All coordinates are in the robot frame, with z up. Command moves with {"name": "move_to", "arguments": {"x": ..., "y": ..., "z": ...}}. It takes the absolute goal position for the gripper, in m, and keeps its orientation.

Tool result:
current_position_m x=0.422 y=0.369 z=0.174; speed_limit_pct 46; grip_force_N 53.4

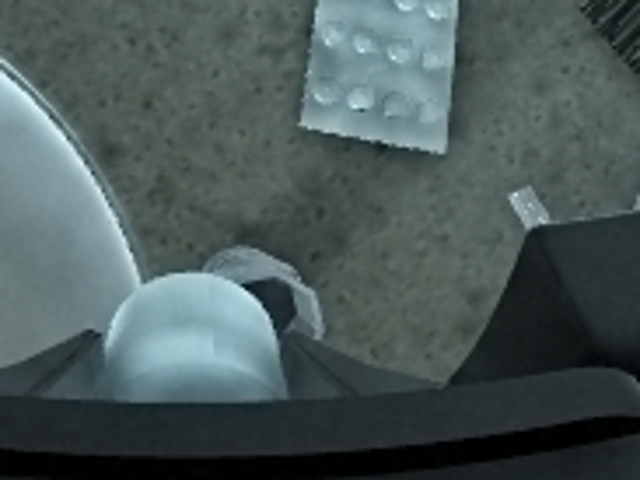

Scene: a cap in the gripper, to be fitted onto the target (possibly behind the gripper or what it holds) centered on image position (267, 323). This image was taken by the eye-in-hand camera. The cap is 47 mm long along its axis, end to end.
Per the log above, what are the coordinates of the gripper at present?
x=0.422 y=0.369 z=0.174
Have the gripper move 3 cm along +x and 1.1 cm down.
{"name": "move_to", "arguments": {"x": 0.452, "y": 0.369, "z": 0.163}}
